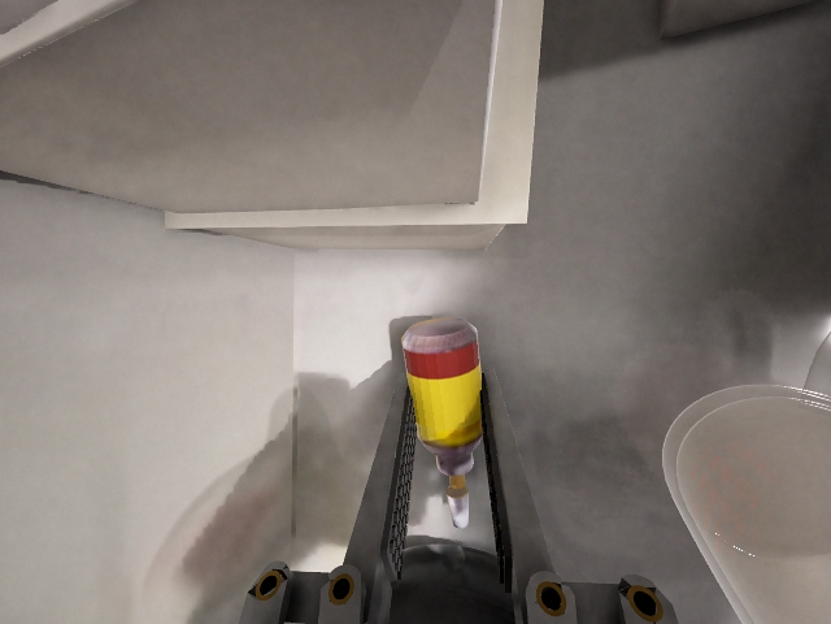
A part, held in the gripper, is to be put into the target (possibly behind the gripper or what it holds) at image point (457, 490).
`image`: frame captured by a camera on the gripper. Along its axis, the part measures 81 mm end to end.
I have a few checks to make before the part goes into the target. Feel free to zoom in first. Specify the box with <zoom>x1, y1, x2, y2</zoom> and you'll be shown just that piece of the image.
<zoom>390, 380, 520, 510</zoom>
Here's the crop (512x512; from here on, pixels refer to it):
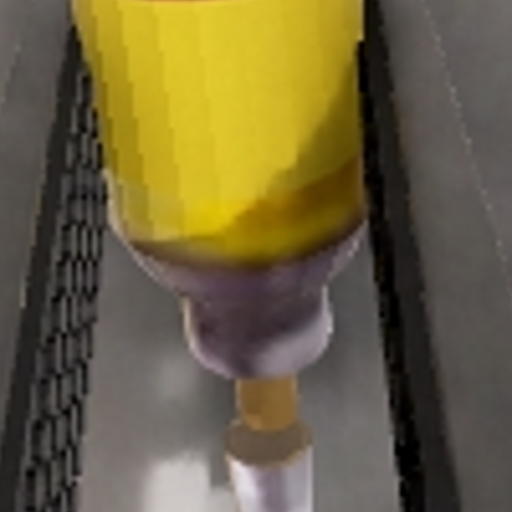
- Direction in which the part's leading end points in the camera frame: [0.14, 0.96, 0.23]

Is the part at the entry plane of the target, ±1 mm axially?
Yes
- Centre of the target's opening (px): (266, 438)

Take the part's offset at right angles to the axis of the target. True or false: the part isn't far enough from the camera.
False

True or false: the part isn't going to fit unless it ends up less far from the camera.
True
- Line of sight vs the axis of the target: 54°
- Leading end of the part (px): (269, 408)
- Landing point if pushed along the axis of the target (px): (269, 414)
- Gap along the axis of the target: 1 mm
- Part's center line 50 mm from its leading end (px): (223, 42)
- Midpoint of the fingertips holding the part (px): (229, 51)

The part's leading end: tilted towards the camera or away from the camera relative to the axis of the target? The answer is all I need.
Away

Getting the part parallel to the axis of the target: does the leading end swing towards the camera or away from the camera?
Towards
